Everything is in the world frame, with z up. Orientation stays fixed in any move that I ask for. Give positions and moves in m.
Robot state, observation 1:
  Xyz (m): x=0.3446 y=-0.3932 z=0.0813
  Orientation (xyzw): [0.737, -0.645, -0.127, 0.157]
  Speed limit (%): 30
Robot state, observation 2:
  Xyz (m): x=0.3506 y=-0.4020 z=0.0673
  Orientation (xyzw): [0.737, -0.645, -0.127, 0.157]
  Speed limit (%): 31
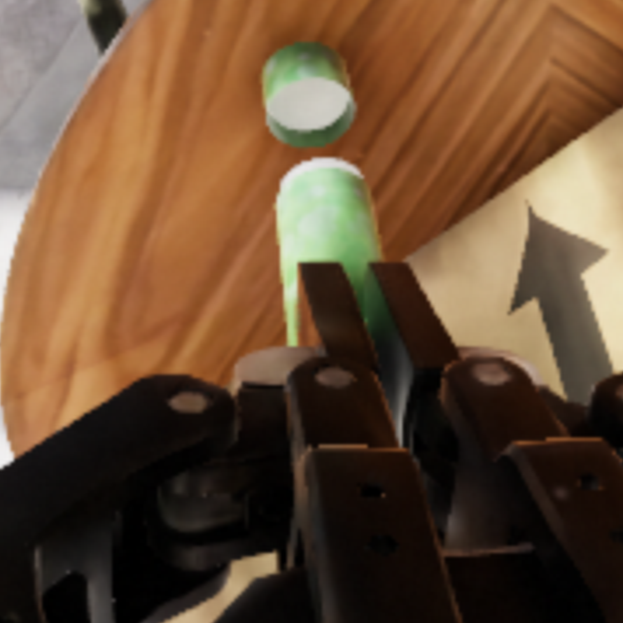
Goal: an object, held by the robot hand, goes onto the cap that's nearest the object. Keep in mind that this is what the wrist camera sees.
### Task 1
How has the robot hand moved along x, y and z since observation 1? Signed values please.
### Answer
x=0.0060 y=-0.0088 z=-0.0140

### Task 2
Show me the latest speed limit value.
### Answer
31%

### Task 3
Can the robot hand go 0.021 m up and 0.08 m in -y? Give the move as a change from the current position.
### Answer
x=0.0000 y=-0.0800 z=0.0210
